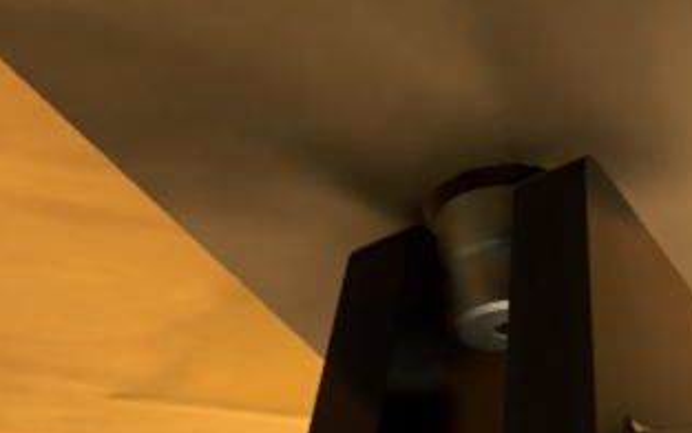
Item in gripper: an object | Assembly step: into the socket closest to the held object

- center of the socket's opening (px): (496, 203)
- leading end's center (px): (494, 214)
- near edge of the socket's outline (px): (491, 165)
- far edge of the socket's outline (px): (501, 237)
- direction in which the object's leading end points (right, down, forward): [-0.09, -0.80, 0.59]
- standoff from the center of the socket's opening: 3.9 mm
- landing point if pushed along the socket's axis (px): (489, 176)

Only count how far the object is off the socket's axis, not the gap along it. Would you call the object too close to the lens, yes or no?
Yes

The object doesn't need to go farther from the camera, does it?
Yes, it does.

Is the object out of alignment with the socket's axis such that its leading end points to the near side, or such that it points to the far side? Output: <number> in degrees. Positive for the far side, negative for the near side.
1

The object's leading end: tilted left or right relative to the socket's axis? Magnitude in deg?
right, 1 deg
